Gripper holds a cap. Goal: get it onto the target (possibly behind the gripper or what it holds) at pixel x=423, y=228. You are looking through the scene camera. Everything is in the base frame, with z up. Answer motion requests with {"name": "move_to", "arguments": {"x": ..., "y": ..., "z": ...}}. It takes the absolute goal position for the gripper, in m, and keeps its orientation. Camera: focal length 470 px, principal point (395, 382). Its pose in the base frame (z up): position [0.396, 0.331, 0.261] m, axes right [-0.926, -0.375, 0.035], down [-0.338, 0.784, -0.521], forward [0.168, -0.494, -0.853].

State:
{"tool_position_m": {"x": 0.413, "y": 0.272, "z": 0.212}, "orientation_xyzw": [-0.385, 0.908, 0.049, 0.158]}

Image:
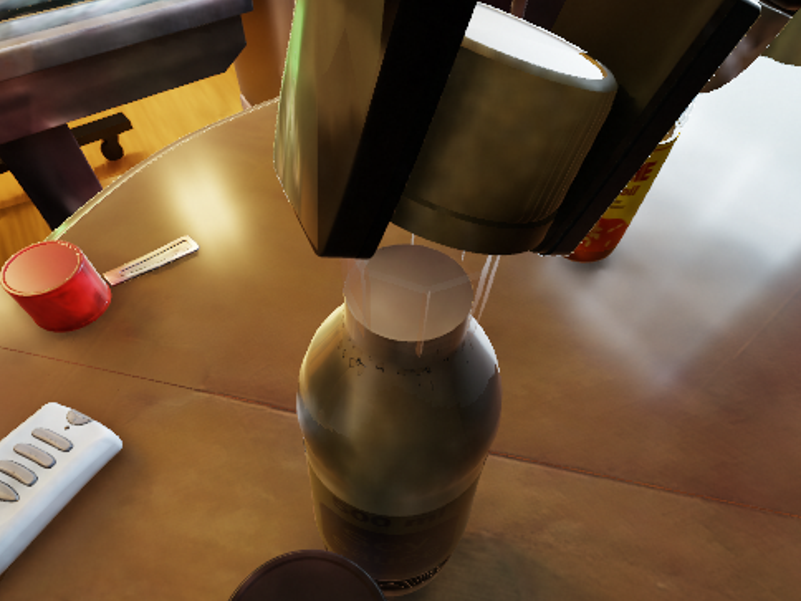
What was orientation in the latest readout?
[-0.385, 0.908, 0.049, 0.158]
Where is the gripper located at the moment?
{"x": 0.413, "y": 0.272, "z": 0.212}
